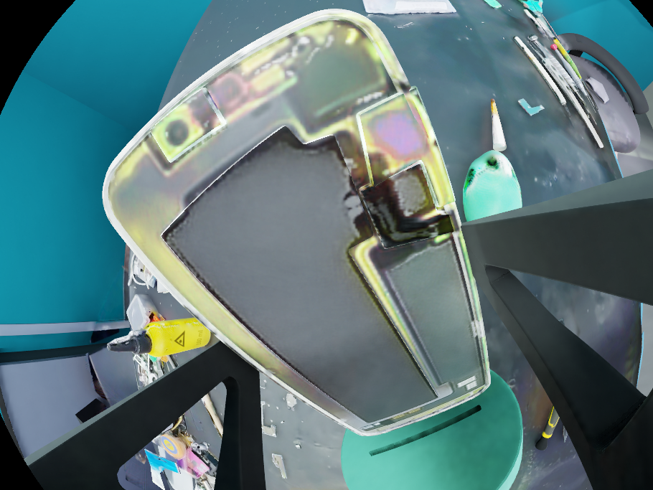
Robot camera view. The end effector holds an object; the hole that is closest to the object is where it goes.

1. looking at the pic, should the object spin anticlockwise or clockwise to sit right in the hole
anticlockwise
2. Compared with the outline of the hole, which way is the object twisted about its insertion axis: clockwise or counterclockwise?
It's twisted clockwise.
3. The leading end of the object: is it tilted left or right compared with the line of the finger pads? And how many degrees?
left, 1°
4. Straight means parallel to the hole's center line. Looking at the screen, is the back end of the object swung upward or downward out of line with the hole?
downward
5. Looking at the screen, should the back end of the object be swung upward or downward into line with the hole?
upward
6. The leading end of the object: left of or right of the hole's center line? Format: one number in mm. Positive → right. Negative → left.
9
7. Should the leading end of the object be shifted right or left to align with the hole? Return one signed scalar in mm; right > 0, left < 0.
-9
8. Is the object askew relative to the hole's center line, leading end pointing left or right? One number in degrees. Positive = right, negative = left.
-3
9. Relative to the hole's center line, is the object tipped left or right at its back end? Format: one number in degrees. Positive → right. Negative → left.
3
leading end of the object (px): [426, 416]
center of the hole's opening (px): [424, 434]
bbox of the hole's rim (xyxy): [368, 404, 481, 456]
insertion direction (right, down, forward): [0.49, 0.78, 0.39]
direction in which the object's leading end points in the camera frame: [0.43, 0.73, 0.54]
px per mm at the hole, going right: 1.6
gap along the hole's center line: 25 mm
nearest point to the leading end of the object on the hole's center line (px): [411, 419]
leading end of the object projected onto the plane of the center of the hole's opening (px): [438, 431]
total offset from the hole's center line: 9 mm
